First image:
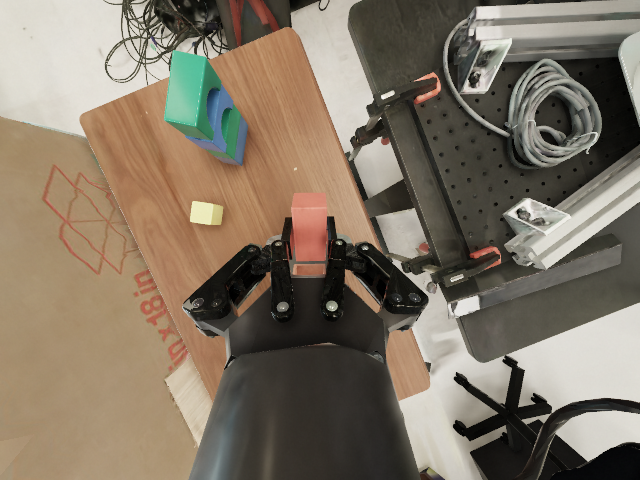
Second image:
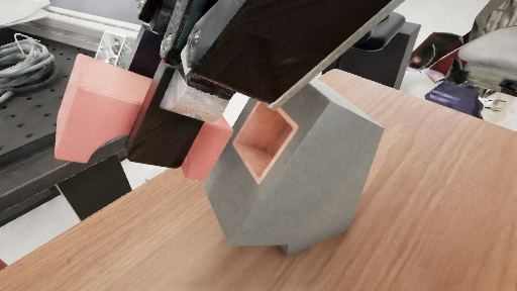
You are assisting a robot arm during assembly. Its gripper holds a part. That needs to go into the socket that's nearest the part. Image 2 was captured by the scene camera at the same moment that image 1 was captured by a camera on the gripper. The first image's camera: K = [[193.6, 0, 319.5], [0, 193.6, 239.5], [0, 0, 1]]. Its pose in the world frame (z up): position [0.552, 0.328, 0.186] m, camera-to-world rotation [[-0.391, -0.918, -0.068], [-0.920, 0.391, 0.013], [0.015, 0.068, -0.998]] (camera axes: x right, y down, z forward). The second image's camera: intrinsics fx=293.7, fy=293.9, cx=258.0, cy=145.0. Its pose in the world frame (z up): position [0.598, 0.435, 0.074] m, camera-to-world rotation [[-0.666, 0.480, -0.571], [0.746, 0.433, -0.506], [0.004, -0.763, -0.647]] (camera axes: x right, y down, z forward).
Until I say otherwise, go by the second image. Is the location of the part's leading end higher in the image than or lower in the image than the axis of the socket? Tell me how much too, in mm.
8.6 mm lower
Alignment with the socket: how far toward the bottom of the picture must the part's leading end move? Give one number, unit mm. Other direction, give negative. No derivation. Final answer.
-8.6
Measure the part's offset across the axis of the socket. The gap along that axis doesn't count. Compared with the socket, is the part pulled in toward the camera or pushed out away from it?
Pushed out
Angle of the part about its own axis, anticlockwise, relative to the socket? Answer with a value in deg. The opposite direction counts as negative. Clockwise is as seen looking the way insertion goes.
1
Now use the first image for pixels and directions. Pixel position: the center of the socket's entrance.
(309, 275)
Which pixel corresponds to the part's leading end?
(310, 251)
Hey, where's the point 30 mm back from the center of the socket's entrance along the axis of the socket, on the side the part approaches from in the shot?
(308, 255)
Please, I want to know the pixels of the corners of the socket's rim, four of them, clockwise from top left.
(295, 265), (323, 265), (323, 287), (293, 287)
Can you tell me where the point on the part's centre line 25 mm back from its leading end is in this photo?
(310, 232)
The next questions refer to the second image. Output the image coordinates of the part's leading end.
(209, 139)
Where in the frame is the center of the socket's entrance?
(261, 136)
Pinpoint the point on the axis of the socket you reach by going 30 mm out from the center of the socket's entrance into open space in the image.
(213, 121)
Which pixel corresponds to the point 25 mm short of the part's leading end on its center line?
(160, 127)
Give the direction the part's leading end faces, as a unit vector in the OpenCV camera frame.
[0.75, 0.20, 0.64]
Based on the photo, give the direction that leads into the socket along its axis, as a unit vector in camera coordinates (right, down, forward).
[0.74, 0.20, 0.64]
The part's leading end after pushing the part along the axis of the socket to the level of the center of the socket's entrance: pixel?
(249, 149)
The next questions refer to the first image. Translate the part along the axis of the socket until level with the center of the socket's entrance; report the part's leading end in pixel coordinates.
(311, 268)
